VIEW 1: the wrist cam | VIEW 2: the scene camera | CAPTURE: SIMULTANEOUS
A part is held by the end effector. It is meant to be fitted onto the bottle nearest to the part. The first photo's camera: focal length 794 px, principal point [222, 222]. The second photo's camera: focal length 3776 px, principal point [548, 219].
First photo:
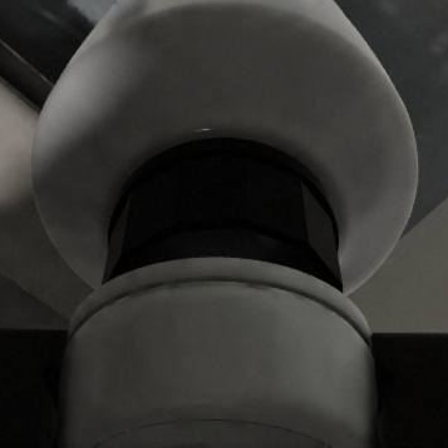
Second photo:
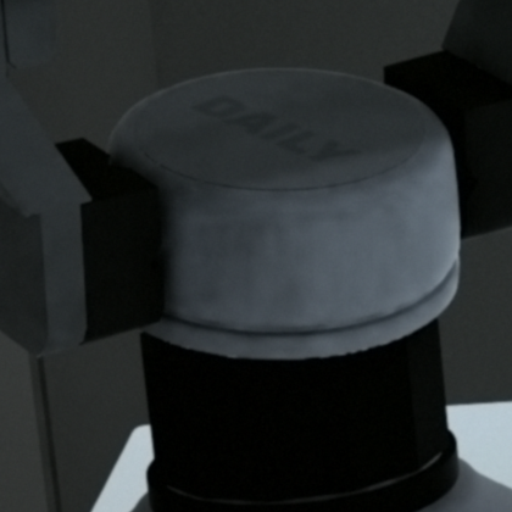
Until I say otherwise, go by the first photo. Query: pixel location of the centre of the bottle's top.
[222, 317]
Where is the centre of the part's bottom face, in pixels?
[219, 347]
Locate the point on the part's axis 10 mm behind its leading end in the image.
[217, 415]
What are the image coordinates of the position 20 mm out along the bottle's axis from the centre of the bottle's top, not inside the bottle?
[221, 432]
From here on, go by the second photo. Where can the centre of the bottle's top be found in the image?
[288, 327]
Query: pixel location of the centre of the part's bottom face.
[281, 279]
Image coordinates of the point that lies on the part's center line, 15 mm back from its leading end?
[280, 159]
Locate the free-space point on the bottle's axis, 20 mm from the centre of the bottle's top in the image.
[270, 156]
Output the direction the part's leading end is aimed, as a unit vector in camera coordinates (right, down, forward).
[-0.03, 0.90, 0.43]
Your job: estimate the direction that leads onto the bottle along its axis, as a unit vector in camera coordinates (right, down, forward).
[0.08, 0.96, 0.25]
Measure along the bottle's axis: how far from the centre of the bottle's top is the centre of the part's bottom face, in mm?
6 mm
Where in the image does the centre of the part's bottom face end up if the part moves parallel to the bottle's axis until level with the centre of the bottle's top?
[286, 327]
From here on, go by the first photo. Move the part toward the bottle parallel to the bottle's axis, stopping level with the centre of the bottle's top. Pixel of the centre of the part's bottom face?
[219, 317]
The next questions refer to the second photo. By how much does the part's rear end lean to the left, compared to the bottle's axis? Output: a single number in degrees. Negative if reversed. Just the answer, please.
-5
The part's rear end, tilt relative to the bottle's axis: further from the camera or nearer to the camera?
nearer
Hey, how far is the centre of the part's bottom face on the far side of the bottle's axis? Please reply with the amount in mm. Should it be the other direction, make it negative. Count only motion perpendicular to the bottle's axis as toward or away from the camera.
0
